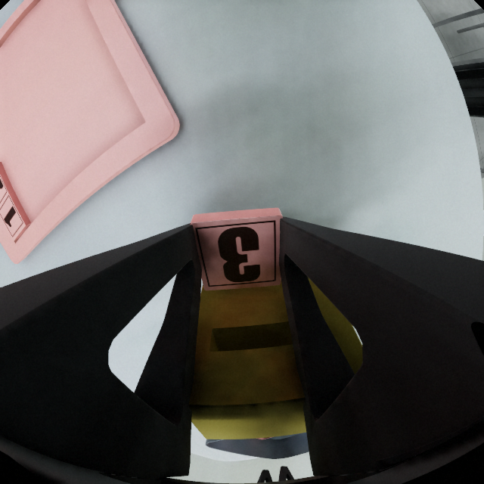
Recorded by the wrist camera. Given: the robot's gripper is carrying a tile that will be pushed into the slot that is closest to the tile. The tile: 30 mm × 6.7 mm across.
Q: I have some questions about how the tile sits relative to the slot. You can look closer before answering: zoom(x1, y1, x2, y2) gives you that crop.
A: zoom(170, 150, 380, 360)
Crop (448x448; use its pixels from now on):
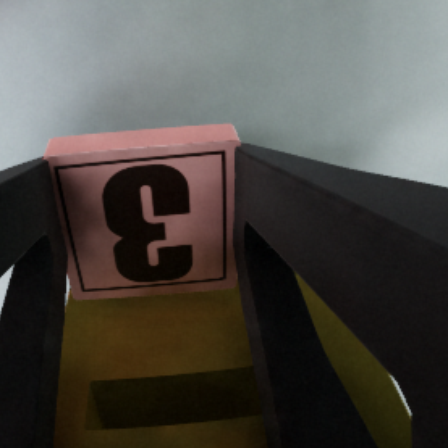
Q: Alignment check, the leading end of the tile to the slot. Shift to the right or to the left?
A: Right
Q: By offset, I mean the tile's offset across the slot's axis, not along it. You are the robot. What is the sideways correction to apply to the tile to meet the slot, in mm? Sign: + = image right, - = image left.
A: +4.2 mm
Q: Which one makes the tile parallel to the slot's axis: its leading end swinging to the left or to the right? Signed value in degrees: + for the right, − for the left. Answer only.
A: +2
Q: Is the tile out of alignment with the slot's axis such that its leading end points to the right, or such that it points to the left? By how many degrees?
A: Left, 2°
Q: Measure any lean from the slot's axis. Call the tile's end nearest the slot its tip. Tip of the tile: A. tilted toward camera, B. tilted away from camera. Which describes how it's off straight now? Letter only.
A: B
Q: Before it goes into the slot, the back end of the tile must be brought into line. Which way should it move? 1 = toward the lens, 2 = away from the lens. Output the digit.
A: 2
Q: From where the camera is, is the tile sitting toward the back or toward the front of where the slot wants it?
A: back
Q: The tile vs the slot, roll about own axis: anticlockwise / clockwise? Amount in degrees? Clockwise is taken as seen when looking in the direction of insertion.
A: Anticlockwise, 1°
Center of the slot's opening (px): (192, 397)
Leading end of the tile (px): (154, 283)
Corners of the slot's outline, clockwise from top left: (89, 380), (289, 360), (304, 408), (84, 430)
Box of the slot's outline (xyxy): [84, 360, 304, 430]
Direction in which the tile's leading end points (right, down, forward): [0.07, 0.84, 0.54]
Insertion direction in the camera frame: [0.11, 0.90, 0.43]
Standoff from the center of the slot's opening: 8.0 mm
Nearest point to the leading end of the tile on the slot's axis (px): (188, 363)
